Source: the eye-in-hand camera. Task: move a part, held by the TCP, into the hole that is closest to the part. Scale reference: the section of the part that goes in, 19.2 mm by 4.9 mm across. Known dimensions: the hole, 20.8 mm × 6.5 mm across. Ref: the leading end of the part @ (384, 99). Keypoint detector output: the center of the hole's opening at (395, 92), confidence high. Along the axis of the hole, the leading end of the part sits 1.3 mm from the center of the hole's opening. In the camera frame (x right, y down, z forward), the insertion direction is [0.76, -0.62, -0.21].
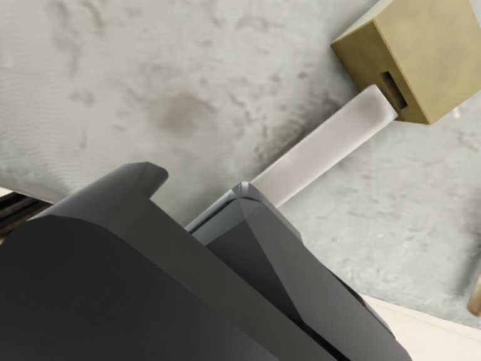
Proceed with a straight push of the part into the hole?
No. Tilt the part's tail end 4° toward the viewer, pivoting on its leading end. Twist it 8° clockwise, as seen from its tail end. Move the part 8.0 mm toward the viewer. Then slide it straight in.
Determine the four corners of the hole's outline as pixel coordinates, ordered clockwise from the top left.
(378, 73), (388, 71), (411, 111), (401, 111)
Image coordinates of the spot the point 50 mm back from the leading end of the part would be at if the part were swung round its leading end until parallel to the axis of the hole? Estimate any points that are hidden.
(298, 167)
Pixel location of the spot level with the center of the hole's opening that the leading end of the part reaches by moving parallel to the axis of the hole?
(387, 97)
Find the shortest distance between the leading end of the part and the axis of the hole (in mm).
8.0 mm
